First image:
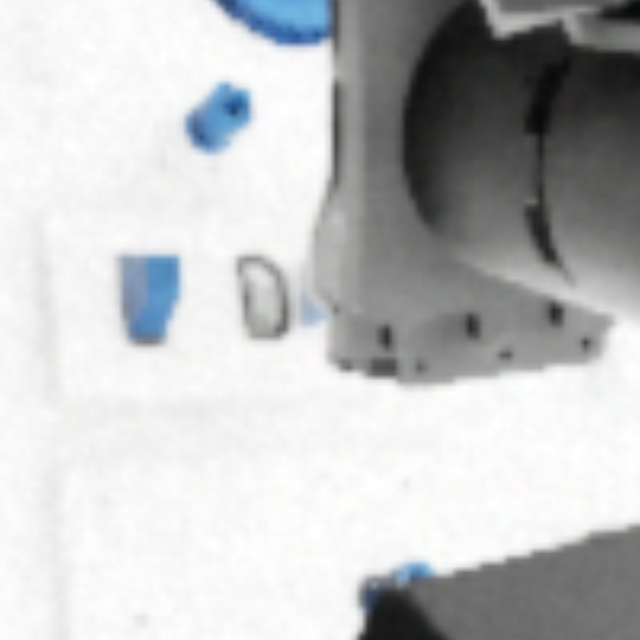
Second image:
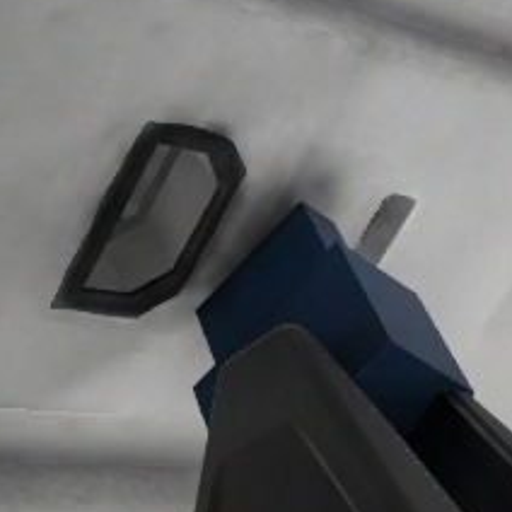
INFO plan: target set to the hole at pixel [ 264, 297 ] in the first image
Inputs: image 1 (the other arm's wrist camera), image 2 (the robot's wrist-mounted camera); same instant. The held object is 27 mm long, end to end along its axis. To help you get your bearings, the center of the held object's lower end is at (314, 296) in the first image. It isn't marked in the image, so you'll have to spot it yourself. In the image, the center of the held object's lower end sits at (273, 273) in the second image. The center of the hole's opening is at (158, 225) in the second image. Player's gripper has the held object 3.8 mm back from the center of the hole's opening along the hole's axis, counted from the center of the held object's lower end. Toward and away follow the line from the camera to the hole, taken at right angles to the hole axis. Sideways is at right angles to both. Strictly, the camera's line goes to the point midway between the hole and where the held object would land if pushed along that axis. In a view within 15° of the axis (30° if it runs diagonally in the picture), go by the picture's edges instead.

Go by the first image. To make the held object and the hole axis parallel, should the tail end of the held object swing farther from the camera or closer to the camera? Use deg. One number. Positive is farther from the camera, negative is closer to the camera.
11
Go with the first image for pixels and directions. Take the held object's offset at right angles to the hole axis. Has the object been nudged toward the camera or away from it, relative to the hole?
Away from it
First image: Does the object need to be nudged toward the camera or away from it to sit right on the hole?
Toward it
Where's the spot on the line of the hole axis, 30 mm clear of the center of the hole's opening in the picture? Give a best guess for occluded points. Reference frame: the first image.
(324, 254)
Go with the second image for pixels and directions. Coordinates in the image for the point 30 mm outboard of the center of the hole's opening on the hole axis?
(295, 431)
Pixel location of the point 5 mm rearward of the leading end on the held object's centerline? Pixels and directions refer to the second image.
(286, 301)
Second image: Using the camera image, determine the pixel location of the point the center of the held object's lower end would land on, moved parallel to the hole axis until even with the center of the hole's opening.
(257, 250)
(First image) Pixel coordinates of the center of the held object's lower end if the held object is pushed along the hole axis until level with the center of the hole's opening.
(307, 301)
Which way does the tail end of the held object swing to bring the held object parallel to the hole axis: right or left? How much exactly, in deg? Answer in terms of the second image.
7° right
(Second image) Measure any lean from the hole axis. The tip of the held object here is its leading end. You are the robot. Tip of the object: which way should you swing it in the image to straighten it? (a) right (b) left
b
